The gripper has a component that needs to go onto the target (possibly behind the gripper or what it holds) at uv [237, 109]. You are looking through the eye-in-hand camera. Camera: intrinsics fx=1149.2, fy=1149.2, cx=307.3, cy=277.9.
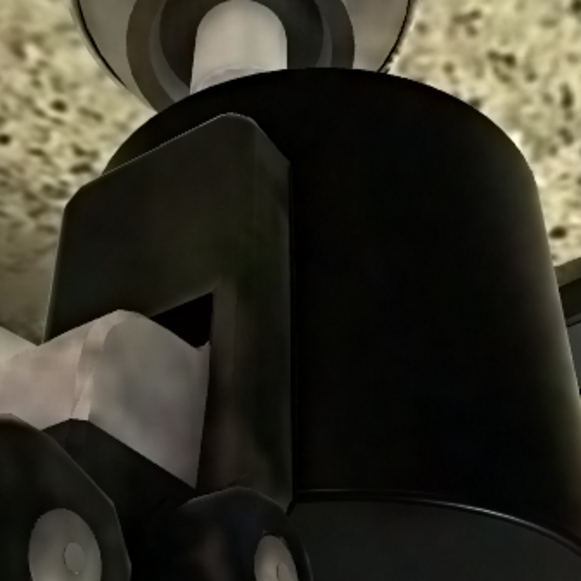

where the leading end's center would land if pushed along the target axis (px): (312, 154)
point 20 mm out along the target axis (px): (232, 209)
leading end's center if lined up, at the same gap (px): (233, 191)
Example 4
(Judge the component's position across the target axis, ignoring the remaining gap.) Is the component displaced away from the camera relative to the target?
Yes
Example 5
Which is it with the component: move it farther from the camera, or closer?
Move it closer to the camera, 6.6 mm.
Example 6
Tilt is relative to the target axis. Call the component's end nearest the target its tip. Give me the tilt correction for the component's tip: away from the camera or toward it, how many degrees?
Away from the camera, 9.8°
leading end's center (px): (315, 237)
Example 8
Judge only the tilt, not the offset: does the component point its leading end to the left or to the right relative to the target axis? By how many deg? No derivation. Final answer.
left, 0.7°
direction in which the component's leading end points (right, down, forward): [-0.03, -0.78, 0.63]
